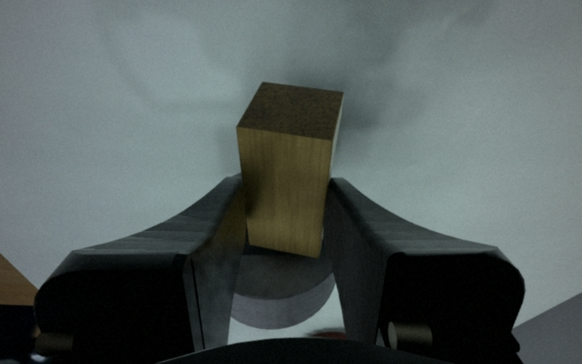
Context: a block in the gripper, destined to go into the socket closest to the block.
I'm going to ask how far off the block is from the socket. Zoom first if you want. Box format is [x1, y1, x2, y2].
[120, 40, 410, 330]
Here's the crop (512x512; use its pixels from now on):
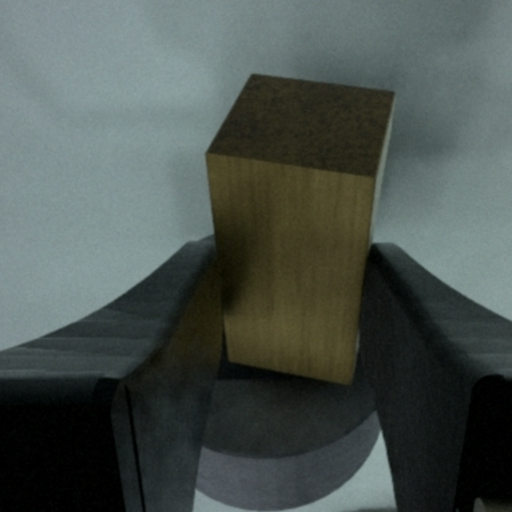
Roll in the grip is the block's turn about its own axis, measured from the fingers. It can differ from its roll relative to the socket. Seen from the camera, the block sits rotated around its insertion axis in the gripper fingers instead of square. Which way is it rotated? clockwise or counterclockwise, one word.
clockwise
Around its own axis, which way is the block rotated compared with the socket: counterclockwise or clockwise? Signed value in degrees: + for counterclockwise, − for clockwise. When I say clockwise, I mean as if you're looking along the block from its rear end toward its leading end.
-14
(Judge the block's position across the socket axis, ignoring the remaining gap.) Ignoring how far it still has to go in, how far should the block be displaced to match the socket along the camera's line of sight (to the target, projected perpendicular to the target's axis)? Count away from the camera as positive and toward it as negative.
+2.6 mm
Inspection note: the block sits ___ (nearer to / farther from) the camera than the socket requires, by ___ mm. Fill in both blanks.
Nearer to, 2.6 mm
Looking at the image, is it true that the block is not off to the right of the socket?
No
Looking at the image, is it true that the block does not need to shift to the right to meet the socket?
Yes
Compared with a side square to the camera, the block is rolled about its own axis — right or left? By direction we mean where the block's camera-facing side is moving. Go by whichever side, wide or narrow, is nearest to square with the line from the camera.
left
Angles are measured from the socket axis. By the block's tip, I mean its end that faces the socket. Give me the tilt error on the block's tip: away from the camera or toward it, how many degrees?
Toward the camera, 6°
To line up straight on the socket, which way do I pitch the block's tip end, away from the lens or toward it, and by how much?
Away from the lens, 6°
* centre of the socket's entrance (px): (267, 324)
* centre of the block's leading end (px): (301, 326)
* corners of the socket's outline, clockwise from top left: (207, 275), (328, 274), (334, 378), (197, 380)
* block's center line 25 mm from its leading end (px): (303, 253)
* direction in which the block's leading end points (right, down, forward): [-0.01, 0.72, 0.70]
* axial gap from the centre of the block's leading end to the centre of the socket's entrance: 2.7 mm
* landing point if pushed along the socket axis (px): (301, 332)
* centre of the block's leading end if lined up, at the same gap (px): (266, 318)
